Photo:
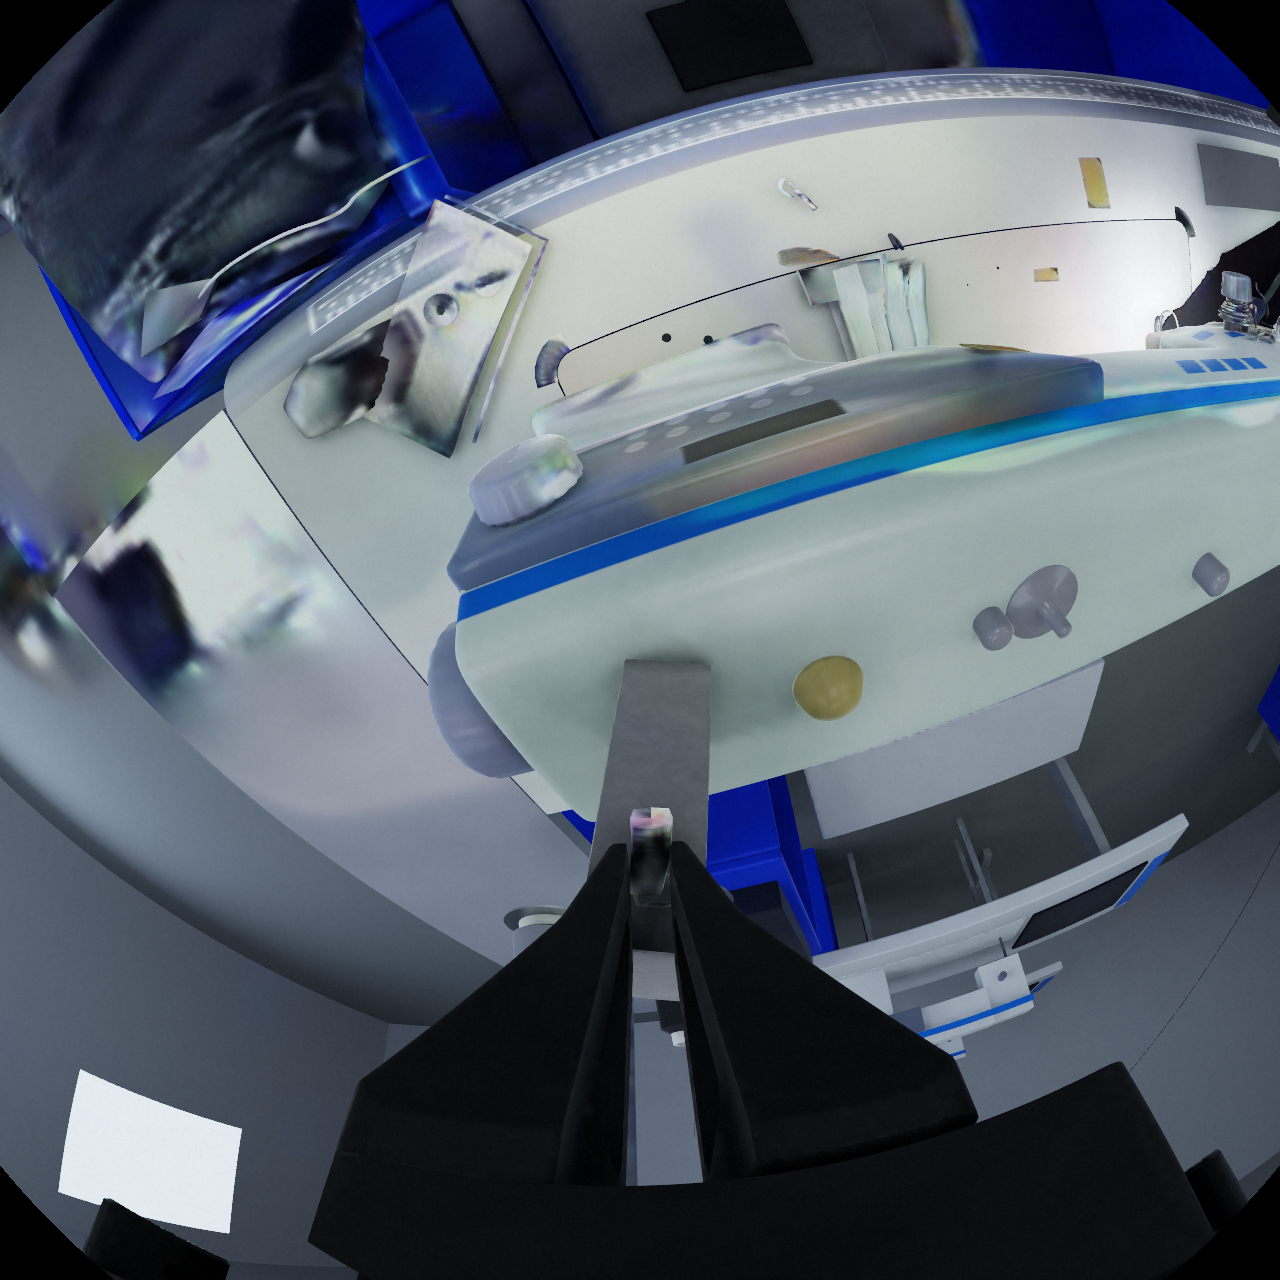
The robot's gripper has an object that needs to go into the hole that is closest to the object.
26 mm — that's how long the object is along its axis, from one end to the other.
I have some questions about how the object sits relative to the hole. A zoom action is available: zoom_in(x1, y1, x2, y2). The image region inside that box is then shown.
zoom_in(580, 770, 740, 930)
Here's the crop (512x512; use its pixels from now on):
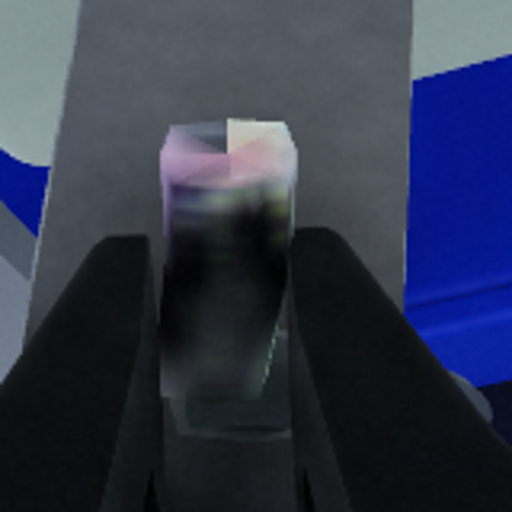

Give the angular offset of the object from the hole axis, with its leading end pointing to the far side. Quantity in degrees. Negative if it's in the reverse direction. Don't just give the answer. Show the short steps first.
If it were straight, the object would be seen about 25° from end-on
It's seen about 29° from end-on
Its tail end leans 29 - 25 = 4° to the far side, so its leading end points to the near side
Final answer: -4
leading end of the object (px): (210, 373)
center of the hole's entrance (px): (258, 384)
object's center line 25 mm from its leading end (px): (227, 162)
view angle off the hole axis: 25°
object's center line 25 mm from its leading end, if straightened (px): (229, 184)
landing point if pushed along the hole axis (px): (210, 378)
